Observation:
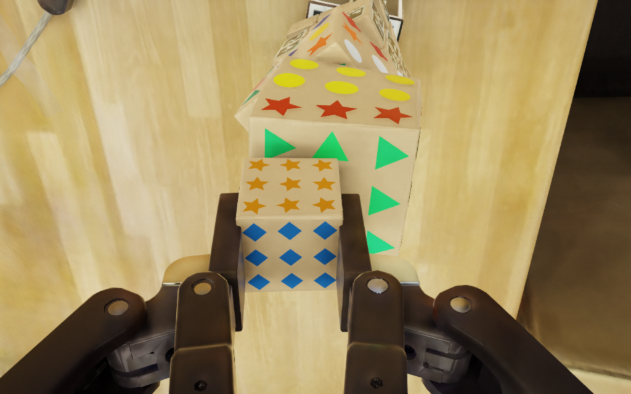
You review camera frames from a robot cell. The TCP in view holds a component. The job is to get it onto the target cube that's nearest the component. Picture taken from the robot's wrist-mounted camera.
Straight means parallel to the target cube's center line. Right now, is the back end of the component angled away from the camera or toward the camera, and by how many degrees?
Away from the camera, 3 degrees

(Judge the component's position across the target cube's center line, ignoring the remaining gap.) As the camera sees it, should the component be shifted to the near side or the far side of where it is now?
the far side

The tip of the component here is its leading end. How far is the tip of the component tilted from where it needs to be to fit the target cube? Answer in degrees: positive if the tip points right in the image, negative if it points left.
-10°

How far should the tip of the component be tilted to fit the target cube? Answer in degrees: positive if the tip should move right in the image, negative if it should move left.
+10°

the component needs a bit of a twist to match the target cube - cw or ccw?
cw

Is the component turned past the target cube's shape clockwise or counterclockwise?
counterclockwise

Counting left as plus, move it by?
-12.0 mm
